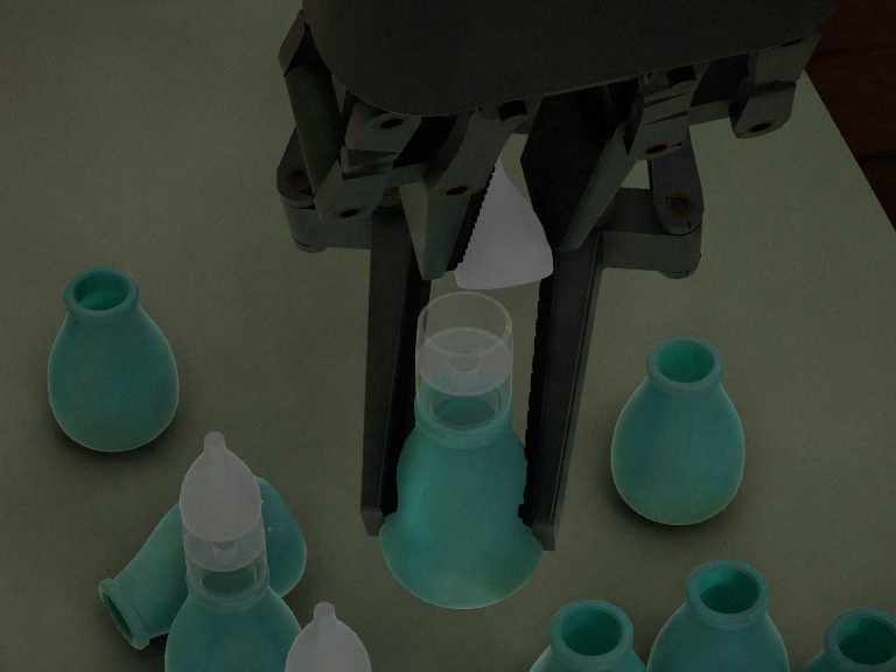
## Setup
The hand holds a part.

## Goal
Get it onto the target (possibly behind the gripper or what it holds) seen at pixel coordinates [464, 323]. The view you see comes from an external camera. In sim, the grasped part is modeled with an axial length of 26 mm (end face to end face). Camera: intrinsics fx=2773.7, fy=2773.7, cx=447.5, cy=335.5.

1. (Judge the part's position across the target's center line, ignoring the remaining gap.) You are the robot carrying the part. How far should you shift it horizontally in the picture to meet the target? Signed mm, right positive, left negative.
-8.2 mm

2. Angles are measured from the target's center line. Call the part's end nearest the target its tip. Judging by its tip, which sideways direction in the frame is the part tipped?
Right

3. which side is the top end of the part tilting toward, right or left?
left

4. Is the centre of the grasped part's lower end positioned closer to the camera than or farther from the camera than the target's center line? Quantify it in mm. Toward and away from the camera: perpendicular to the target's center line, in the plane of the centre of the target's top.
Farther, 3.4 mm

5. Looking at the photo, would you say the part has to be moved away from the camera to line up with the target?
No

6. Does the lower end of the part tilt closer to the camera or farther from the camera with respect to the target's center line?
Closer
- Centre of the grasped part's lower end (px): (505, 278)
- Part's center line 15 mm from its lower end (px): (495, 204)
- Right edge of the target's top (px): (512, 323)
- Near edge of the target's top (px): (464, 357)
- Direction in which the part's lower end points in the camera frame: [0.14, 0.97, 0.21]
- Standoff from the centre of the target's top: 9.5 mm
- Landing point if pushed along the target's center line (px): (505, 311)
